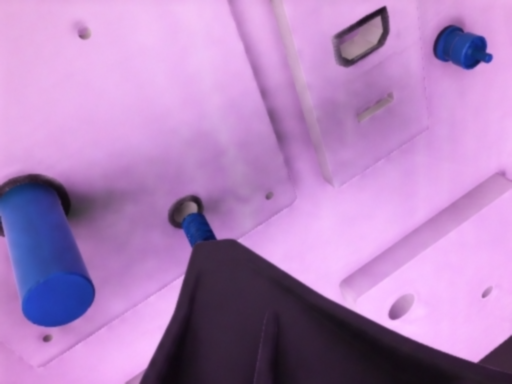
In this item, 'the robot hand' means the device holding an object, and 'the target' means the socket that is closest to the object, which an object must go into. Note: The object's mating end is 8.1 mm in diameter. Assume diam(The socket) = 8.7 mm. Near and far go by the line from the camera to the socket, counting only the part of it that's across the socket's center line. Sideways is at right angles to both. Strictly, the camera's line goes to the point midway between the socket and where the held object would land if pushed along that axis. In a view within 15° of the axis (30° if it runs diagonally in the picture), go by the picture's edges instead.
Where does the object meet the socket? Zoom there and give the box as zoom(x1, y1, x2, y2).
zoom(140, 160, 240, 260)
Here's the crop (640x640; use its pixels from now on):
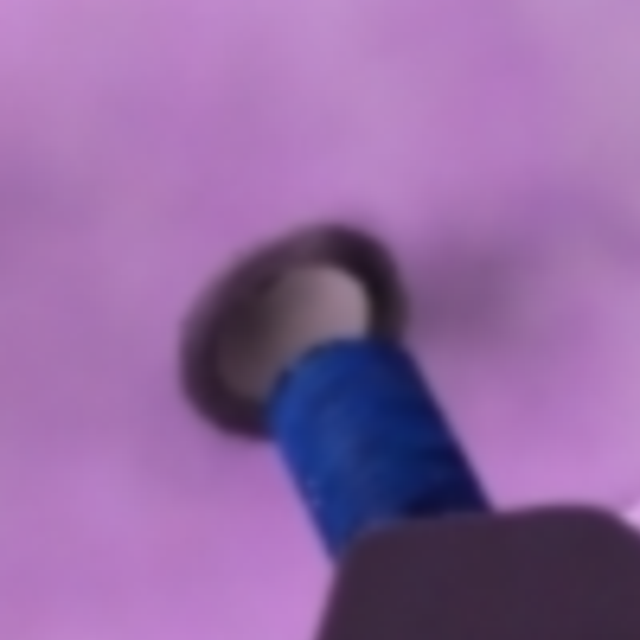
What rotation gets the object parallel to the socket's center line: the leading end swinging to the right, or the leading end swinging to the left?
left
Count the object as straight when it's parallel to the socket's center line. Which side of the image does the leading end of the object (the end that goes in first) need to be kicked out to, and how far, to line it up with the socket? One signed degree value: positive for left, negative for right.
6°
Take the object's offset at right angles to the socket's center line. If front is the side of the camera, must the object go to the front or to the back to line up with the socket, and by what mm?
To the back, 2.2 mm.
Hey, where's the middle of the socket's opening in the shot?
(295, 338)
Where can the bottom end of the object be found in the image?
(342, 396)
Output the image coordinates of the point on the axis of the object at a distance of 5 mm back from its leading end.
(372, 454)
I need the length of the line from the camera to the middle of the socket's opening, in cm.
17.8 cm
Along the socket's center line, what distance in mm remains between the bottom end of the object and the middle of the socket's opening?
8.5 mm
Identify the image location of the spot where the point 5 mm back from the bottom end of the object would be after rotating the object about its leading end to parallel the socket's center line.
(382, 449)
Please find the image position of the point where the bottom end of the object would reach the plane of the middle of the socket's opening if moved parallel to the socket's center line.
(279, 310)
